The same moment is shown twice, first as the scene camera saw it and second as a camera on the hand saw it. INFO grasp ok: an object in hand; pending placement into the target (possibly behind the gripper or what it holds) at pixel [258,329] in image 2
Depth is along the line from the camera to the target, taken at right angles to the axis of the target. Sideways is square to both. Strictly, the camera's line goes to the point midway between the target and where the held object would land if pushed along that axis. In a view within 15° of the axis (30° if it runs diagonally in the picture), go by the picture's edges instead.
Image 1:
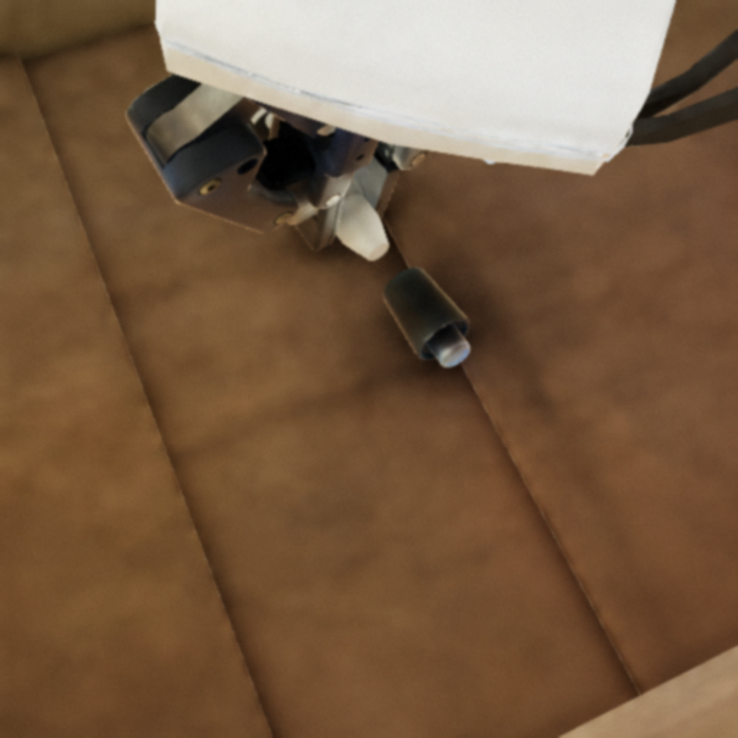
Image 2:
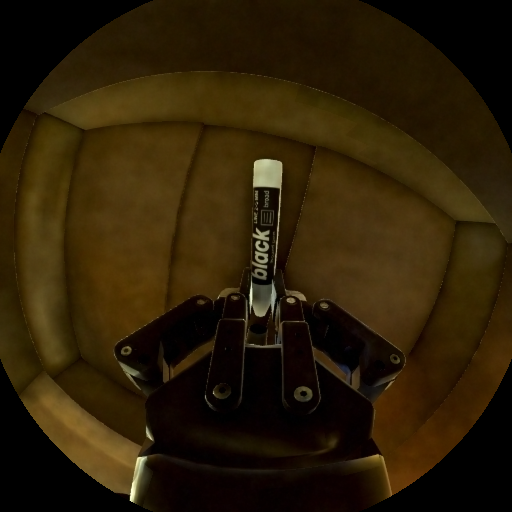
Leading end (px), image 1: (378, 251)
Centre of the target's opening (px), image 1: (403, 284)
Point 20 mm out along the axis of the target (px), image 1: (370, 239)
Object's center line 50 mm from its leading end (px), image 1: (292, 143)
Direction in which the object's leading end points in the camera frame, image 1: [0.57, 0.76, -0.32]
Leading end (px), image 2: (260, 313)
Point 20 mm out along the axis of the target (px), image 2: (261, 307)
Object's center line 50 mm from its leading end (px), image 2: (263, 251)
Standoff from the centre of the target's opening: 14.4 mm
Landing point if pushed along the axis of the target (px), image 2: (258, 329)
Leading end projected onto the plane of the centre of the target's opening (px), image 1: (403, 284)
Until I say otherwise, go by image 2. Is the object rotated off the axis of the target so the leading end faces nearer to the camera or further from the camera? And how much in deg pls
Further, 5°
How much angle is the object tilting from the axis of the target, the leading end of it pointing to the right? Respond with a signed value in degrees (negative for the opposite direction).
4
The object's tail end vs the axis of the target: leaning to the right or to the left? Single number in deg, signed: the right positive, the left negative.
-4
